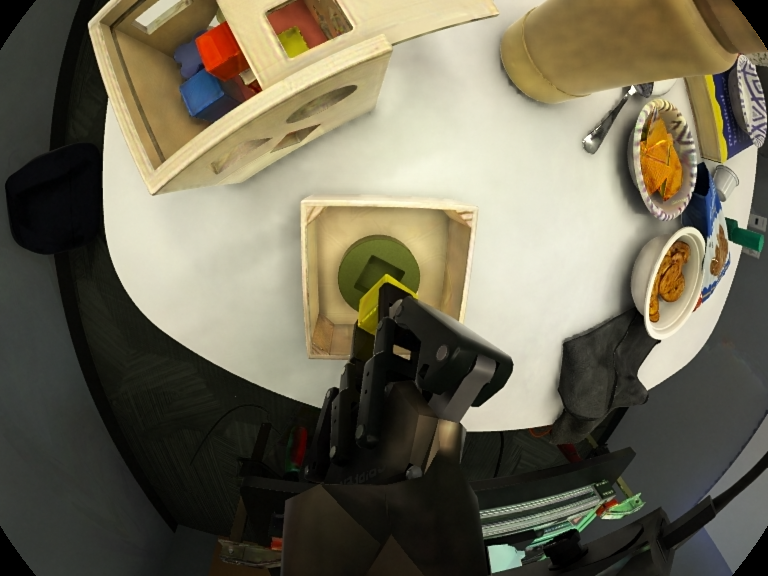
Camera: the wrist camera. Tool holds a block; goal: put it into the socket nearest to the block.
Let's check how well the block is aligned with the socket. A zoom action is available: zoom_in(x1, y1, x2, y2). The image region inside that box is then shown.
zoom_in(310, 200, 460, 350)
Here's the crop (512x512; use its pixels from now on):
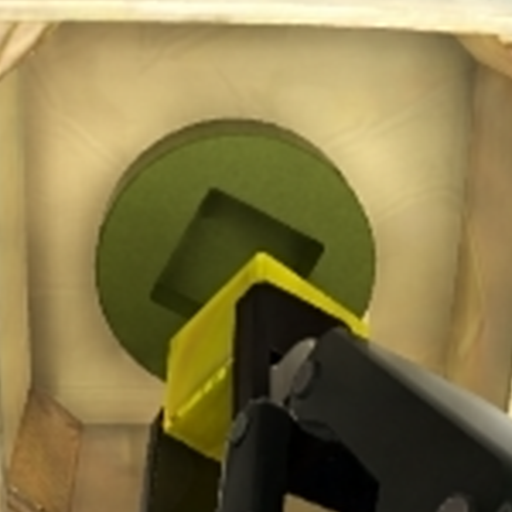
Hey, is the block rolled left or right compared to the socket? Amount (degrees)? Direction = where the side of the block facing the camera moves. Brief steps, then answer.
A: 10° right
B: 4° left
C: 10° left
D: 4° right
Across its leading end, its midline runs from [212, 295] to [322, 369]
Matched to the socket, that would run from [205, 304] to [329, 361]
So it's rolled about 10° right
Answer: A
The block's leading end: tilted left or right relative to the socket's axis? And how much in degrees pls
Right, 7°
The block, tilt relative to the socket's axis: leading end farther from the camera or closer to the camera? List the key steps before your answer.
Leading end at [268, 333]
10 mm back along its center line: [270, 363]
If it were straight, that would be at [273, 353]
The difference has a component of 10.4 px farther from the camera
At about 4.55 px/mm, that's 10.4 / 4.55 = 2.3 mm
Its tail end leans asin(2.3 / 10) = 13° that way, so its leading end points closer to the camera
Answer: Closer
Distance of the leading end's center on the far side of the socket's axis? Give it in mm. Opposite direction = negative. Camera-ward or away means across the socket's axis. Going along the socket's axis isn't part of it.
-5.0
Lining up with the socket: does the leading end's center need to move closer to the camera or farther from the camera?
Farther
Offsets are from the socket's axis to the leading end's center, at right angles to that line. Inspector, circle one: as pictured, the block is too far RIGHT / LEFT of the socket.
Right
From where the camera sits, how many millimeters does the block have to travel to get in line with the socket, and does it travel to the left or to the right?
4.0 mm, to the left
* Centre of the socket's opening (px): [236, 272]
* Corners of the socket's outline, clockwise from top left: [211, 184], [327, 245], [261, 354], [146, 298]
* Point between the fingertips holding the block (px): [249, 374]
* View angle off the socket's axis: 20°
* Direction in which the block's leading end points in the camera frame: [-0.01, -0.58, 0.82]
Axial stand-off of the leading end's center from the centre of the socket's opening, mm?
Can't tell exactly at this size: roughly 44 to 73 mm. A closer look would help.
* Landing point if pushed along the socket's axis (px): [247, 250]
